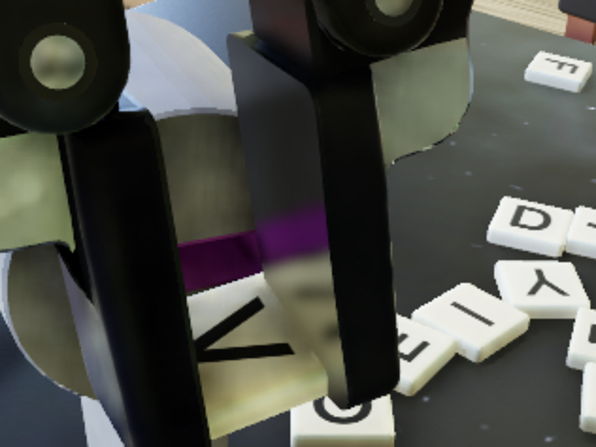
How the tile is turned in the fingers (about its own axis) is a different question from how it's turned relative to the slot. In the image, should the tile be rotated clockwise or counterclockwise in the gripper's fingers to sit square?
clockwise

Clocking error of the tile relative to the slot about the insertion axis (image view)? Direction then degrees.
CCW 9 deg

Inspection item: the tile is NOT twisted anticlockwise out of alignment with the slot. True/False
False

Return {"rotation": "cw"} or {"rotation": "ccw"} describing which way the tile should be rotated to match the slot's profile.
{"rotation": "cw"}

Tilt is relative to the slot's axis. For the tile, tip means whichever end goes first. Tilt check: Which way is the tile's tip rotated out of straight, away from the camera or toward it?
The tip is rotated 7° toward the camera.

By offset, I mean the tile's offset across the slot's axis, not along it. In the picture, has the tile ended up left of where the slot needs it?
Yes

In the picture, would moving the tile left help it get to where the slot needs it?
No
